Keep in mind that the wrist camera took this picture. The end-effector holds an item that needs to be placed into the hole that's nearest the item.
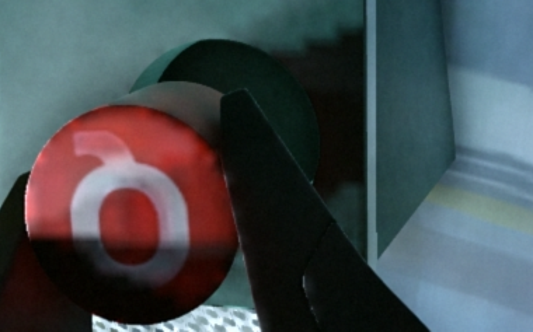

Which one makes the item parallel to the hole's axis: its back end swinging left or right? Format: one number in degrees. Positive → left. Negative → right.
0

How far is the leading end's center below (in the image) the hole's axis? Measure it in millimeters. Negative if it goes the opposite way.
5.2

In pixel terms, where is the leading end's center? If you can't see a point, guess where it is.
[180, 171]

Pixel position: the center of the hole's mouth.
[216, 140]

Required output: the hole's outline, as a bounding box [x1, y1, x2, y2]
[119, 38, 319, 241]

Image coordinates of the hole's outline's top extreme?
[217, 38]

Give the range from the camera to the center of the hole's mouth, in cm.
14.8 cm

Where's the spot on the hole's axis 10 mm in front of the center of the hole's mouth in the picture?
[202, 152]

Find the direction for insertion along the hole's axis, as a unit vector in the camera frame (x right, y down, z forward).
[0.28, -0.08, 0.96]

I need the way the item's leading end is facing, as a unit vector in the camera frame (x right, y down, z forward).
[0.27, -0.08, 0.96]

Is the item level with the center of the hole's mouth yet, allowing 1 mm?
yes

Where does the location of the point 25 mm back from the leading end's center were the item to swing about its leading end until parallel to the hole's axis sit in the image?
[134, 209]

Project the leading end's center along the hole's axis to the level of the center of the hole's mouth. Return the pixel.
[181, 170]
